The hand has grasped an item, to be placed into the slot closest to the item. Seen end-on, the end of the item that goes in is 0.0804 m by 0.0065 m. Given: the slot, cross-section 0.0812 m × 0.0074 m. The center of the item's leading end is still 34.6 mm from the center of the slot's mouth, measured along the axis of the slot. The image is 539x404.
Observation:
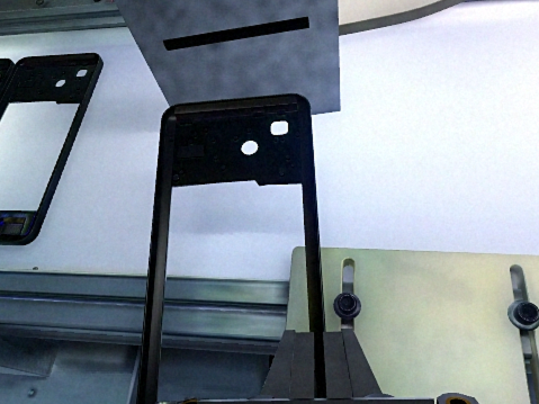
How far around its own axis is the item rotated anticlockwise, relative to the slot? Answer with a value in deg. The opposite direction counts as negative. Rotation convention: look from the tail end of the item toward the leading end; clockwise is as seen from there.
-2

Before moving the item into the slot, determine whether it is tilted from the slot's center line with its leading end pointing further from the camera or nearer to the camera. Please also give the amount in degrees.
8 degrees nearer

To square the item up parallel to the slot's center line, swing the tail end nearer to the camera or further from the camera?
Nearer

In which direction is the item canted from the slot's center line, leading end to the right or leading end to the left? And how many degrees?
1 degree right

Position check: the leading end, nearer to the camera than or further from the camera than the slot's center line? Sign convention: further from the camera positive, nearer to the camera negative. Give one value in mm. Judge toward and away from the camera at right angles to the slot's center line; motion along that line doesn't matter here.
+15.6

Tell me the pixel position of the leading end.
[235, 101]

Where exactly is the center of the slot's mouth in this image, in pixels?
[235, 34]

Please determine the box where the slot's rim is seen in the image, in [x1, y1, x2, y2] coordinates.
[162, 16, 309, 50]

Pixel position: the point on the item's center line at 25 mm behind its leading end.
[235, 141]

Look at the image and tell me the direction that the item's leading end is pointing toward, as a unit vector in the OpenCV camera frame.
[-0.02, -0.93, 0.38]

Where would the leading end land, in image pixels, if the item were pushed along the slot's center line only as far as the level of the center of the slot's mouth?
[235, 56]

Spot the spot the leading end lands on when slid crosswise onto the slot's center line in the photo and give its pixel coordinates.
[235, 79]

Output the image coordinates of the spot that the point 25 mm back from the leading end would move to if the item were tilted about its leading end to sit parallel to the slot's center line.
[235, 137]
